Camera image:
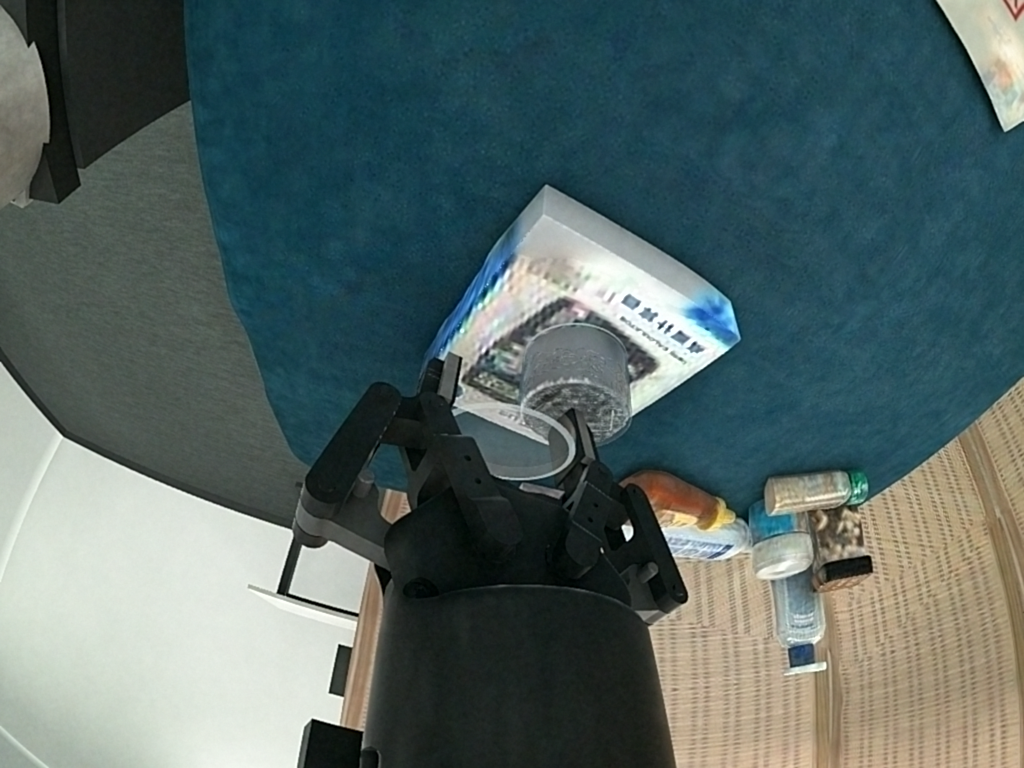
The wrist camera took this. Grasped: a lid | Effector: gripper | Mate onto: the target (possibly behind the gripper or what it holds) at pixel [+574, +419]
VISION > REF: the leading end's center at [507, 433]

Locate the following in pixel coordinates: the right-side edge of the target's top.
[631, 423]

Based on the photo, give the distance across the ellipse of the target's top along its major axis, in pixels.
116 px

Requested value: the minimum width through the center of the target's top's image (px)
67 px

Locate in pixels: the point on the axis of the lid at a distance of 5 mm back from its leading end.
[505, 443]

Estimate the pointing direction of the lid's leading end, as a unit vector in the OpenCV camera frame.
[0.14, -0.76, 0.63]

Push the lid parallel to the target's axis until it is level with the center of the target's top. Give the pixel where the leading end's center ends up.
[512, 391]

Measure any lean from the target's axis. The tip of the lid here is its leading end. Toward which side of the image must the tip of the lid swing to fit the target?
Left

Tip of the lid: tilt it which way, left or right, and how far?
1.8° to the left

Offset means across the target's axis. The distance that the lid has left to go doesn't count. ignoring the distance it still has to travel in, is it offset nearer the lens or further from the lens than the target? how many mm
nearer the lens, 19.4 mm

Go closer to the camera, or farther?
Farther.
